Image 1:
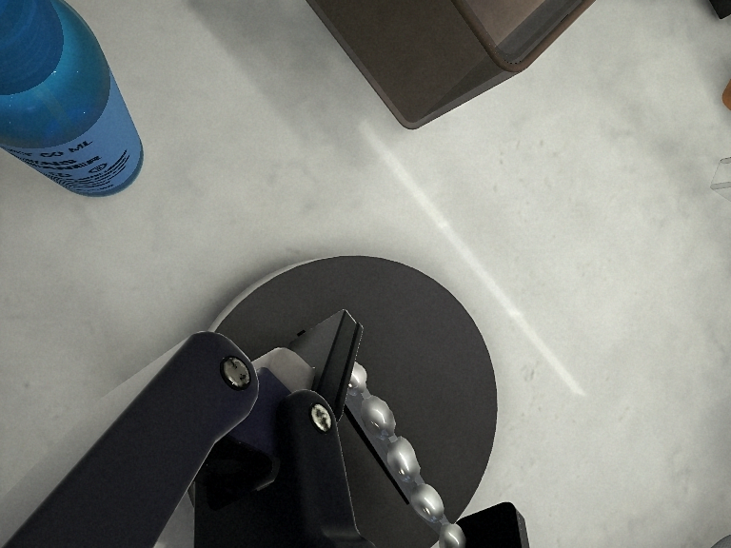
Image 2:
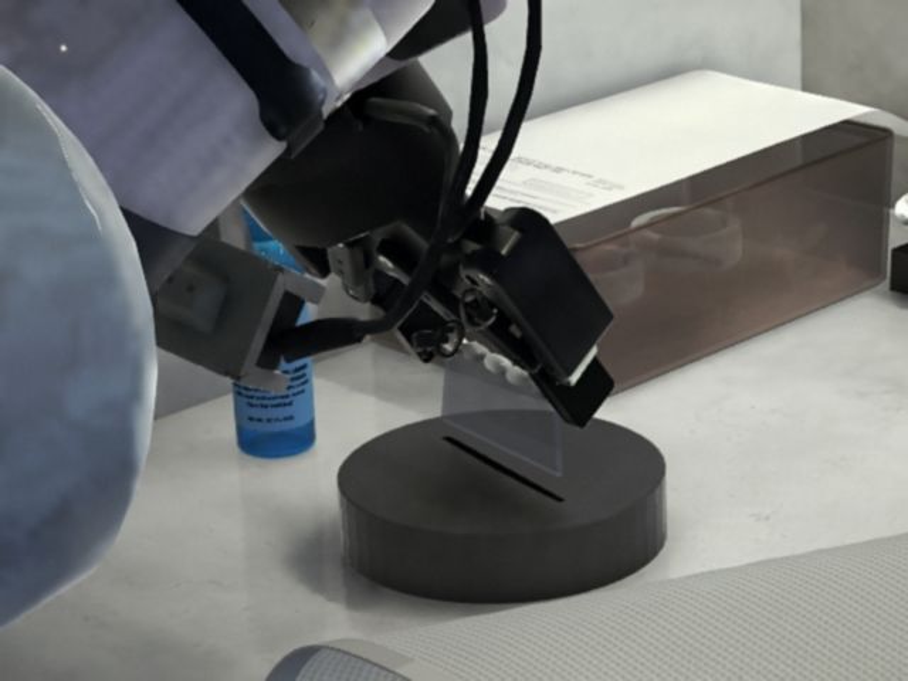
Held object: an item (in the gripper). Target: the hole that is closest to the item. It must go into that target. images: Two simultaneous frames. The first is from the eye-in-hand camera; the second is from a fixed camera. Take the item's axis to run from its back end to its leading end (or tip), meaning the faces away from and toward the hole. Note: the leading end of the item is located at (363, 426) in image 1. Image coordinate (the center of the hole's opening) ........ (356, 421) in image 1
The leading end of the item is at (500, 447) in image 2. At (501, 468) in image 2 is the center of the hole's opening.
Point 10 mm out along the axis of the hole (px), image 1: (366, 430)
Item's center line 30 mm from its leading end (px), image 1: (400, 455)
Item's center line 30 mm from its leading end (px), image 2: (497, 368)
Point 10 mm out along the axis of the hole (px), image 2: (499, 442)
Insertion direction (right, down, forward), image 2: [0.04, 0.94, 0.34]
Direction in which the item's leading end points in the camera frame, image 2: [0.03, 0.95, 0.31]
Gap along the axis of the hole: 7.9 mm
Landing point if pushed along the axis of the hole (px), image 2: (500, 468)
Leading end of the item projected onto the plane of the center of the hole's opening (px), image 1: (356, 419)

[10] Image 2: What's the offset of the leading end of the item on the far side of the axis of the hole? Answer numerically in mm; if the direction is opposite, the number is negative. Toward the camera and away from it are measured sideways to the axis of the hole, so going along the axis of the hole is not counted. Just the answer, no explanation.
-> 0.5

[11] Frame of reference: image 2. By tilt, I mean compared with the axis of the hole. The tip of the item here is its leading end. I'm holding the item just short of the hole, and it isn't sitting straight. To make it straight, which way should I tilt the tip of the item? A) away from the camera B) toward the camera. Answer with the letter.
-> A

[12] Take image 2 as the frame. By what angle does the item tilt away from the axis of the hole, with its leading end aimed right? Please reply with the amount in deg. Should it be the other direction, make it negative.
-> -1

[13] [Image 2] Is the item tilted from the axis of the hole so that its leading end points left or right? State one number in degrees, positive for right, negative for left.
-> -1

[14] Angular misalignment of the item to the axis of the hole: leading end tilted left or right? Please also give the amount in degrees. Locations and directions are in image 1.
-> Left, 1°

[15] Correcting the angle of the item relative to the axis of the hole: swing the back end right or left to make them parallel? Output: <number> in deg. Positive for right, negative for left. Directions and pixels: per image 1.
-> -1
